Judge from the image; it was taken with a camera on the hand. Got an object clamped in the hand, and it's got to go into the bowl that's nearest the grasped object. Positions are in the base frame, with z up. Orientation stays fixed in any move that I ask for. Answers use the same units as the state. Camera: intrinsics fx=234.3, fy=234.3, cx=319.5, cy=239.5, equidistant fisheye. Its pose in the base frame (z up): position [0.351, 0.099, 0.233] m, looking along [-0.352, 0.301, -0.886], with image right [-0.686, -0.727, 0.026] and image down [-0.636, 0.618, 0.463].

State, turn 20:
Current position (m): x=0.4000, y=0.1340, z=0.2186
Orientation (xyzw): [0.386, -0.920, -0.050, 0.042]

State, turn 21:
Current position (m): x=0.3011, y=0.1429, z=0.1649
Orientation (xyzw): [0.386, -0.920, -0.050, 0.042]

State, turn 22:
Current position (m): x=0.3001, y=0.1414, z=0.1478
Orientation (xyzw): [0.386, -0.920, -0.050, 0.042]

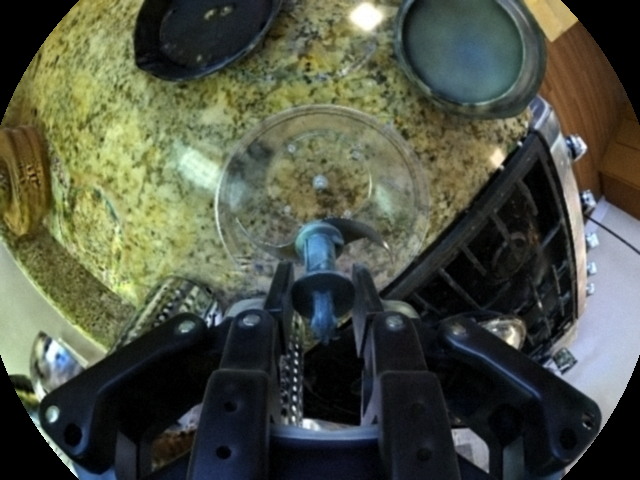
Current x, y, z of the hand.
x=0.3001, y=0.1414, z=0.1478

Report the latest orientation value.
[0.386, -0.920, -0.050, 0.042]

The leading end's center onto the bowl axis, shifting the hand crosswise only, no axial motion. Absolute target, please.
x=0.3061, y=0.1321, z=0.1478

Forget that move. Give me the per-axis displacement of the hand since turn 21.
x=-0.0010, y=-0.0015, z=-0.0171
